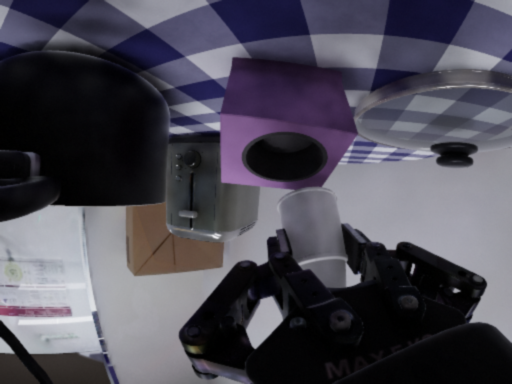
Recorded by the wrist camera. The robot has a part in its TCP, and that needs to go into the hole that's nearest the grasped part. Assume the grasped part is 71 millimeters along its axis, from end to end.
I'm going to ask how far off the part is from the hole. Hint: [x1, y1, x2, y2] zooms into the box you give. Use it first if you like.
[180, 100, 440, 360]
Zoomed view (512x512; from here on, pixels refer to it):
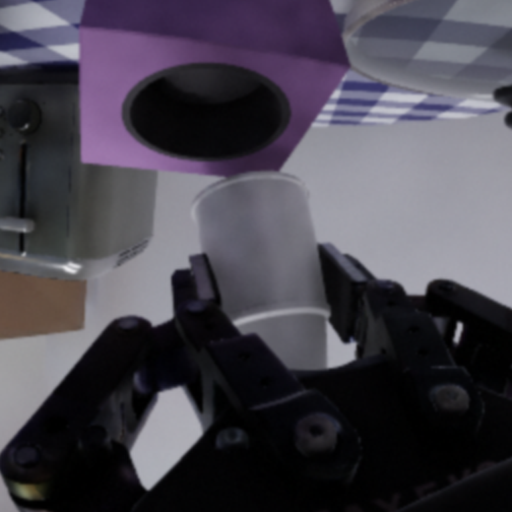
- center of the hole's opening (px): (206, 118)
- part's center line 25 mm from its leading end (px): (261, 263)
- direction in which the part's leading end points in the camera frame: [-0.05, -0.83, 0.55]
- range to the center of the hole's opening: 15.6 cm
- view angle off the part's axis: 61 degrees
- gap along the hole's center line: 16 mm
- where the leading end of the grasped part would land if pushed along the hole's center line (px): (248, 166)
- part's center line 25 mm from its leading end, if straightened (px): (253, 265)
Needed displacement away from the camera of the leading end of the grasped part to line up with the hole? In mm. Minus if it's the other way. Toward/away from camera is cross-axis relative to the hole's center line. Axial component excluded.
-33
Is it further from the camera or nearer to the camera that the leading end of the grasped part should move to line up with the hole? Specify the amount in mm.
33 mm nearer
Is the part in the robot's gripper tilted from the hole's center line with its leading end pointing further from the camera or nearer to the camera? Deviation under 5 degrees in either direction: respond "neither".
neither
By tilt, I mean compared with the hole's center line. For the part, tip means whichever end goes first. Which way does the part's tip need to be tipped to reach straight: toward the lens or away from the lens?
Toward the lens, by 4°.
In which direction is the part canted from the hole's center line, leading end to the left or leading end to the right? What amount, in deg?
7 degrees left
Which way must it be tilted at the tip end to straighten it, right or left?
right
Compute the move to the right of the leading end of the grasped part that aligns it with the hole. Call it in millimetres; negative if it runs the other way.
-15
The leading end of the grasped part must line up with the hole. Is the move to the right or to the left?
left
